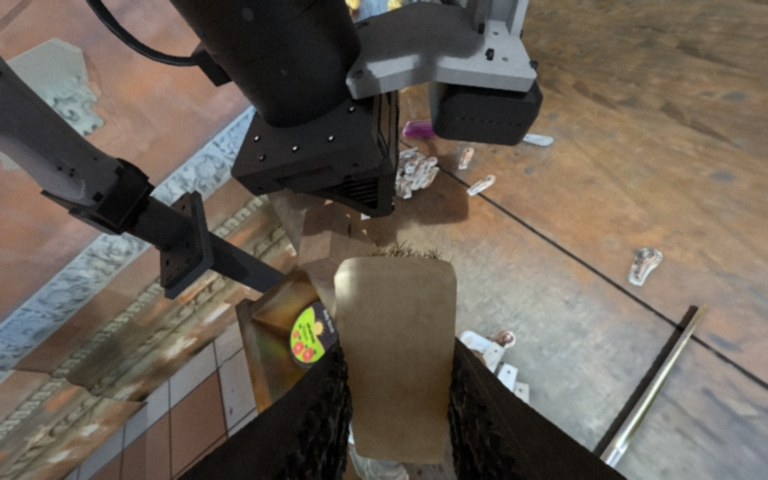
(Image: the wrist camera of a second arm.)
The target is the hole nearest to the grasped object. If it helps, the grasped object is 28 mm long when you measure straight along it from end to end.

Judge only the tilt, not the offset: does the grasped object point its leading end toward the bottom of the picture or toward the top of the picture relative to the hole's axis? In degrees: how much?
0.3° up

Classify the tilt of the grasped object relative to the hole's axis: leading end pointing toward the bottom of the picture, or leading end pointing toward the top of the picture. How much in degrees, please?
0.3° up

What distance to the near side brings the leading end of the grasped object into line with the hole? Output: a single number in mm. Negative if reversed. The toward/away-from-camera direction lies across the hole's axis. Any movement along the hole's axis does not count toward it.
3

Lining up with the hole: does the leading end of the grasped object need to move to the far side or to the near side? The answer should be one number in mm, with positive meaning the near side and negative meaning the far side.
3

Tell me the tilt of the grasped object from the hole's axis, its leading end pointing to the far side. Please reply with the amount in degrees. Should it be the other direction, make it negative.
0.3

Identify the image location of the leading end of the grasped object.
(361, 215)

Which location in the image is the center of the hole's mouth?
(349, 230)

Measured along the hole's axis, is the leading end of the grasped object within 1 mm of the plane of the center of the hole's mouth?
No

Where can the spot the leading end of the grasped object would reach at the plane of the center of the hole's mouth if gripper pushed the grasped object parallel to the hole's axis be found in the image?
(347, 219)

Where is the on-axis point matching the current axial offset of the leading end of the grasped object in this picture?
(363, 226)

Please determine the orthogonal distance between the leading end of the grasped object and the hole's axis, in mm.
9

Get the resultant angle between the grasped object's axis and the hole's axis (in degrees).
0.4
